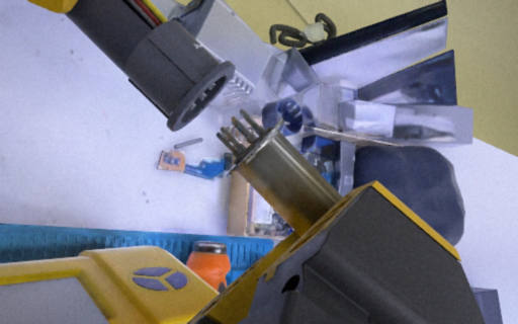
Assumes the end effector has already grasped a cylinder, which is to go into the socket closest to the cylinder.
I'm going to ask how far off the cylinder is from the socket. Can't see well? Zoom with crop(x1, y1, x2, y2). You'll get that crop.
crop(140, 30, 330, 220)
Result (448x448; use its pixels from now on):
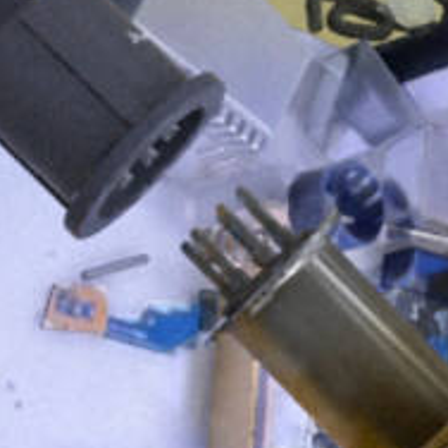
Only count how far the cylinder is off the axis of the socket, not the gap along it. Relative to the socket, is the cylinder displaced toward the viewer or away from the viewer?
Away from the viewer
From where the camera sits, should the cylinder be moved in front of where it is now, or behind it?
in front
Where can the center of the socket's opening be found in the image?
(152, 163)
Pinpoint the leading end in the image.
(211, 214)
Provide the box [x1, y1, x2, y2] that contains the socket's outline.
[98, 107, 205, 218]
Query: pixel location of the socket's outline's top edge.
(205, 108)
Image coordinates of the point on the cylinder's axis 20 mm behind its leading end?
(303, 310)
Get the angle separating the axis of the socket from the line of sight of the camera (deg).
81 degrees
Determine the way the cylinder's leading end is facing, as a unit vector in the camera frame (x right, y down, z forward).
[-0.70, -0.72, -0.04]
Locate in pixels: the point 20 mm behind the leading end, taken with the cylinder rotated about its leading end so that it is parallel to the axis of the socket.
(305, 307)
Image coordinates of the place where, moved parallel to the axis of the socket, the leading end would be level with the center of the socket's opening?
(165, 169)
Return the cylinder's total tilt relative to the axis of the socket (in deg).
2 degrees
